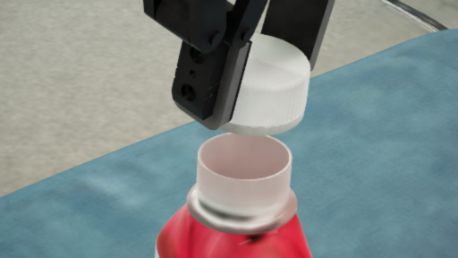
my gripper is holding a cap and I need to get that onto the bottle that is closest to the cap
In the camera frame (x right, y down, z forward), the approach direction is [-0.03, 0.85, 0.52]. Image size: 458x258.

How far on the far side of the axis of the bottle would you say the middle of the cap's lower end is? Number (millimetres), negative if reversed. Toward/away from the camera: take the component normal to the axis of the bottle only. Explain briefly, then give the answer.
Bottom at (247, 105), bottle at (244, 155)
Gap along the axis ≈ 18.6 mm
Pushed straight on, it lands at (245, 148)
Its miss has a component of 6.4 px further from the camera
Scale that way ≈ 1.45 px/mm
Offset = 6.4 / 1.45 = 4.4 mm
Answer: 4.4

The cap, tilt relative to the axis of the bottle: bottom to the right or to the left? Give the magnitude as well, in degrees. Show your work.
Bottom at (247, 105)
10 mm back along its center line: (250, 81)
If it were straight, that would be at (248, 80)
The difference has a component of 1.9 px to the right
At about 2.79 px/mm, that's 1.9 / 2.79 = 0.7 mm
Its tail end leans asin(0.7 / 10) = 4° that way, so its bottom points to the left
Answer: 4° left

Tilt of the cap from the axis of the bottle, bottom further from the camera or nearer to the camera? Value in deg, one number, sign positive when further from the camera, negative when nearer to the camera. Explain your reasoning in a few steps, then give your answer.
Bottom at (247, 105)
10 mm back along its center line: (250, 81)
If it were straight, that would be at (248, 80)
The difference has a component of 0.5 px nearer to the camera
At about 1.36 px/mm, that's 0.5 / 1.36 = 0.4 mm
Its tail end leans asin(0.4 / 10) = 2° that way, so its bottom points further from the camera
Answer: 2
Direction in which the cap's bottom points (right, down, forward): [-0.10, 0.83, 0.55]
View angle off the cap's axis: 58°
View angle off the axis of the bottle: 58°
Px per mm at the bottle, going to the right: 2.7
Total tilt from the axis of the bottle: 5°
